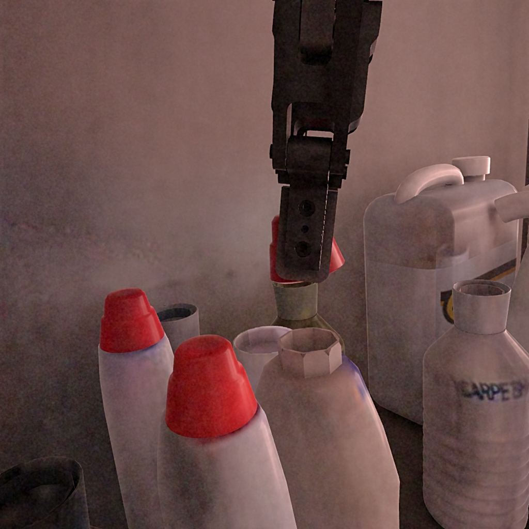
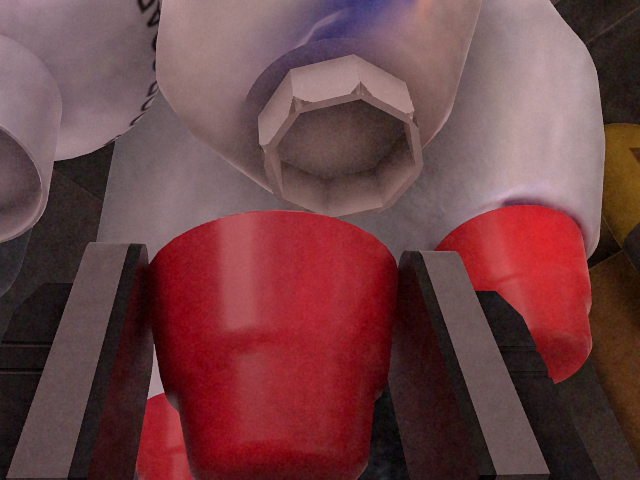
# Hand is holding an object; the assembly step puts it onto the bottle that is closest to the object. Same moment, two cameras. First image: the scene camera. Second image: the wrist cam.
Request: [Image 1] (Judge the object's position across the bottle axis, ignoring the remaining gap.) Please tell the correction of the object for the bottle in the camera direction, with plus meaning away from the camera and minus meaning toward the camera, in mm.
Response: -13.4 mm
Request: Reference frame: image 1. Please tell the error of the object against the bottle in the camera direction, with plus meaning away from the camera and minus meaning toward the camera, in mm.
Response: +13.4 mm
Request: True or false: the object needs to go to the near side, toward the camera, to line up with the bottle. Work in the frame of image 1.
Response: True
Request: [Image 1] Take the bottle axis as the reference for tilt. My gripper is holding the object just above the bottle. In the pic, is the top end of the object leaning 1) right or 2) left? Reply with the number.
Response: 2
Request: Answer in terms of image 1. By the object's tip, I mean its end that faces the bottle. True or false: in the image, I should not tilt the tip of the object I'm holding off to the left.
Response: False
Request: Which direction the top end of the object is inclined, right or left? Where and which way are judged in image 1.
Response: It is inclined to the left.
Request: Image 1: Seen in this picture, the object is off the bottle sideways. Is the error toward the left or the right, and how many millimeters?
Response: Toward the right, 1.7 mm
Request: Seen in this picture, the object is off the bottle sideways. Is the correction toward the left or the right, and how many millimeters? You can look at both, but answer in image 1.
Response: Toward the left, 1.7 mm
